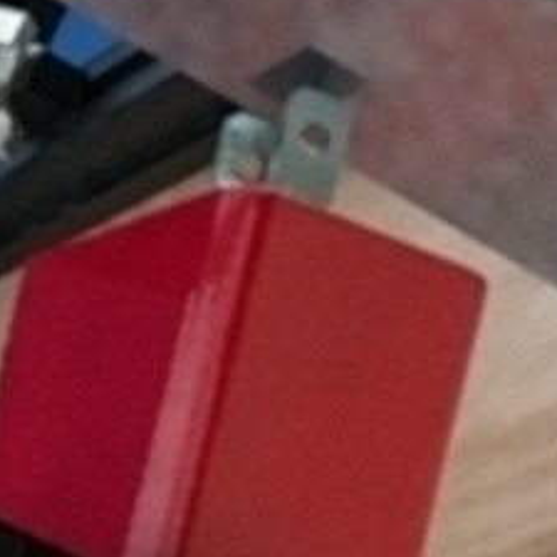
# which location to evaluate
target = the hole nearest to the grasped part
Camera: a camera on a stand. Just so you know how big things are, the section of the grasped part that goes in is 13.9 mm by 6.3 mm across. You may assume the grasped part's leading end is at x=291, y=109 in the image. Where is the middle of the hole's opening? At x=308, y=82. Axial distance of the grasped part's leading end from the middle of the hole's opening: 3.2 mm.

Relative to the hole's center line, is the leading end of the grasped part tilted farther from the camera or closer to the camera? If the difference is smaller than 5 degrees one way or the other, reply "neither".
neither
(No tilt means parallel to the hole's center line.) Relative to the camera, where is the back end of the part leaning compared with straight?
Away from the camera
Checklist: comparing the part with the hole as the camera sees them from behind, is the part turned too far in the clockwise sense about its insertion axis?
Yes
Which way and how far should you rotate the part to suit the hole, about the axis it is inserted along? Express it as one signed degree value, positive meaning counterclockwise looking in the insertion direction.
+4.1°
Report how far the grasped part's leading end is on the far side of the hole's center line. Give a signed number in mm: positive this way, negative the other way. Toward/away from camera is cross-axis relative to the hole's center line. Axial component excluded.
0
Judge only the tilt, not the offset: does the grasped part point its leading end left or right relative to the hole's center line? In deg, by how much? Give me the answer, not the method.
left, 9.0 degrees
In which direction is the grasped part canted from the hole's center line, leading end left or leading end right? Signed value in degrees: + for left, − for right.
+9.0
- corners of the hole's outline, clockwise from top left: x=244, y=82, x=308, y=44, x=374, y=82, x=307, y=119
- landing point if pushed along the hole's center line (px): x=303, y=80
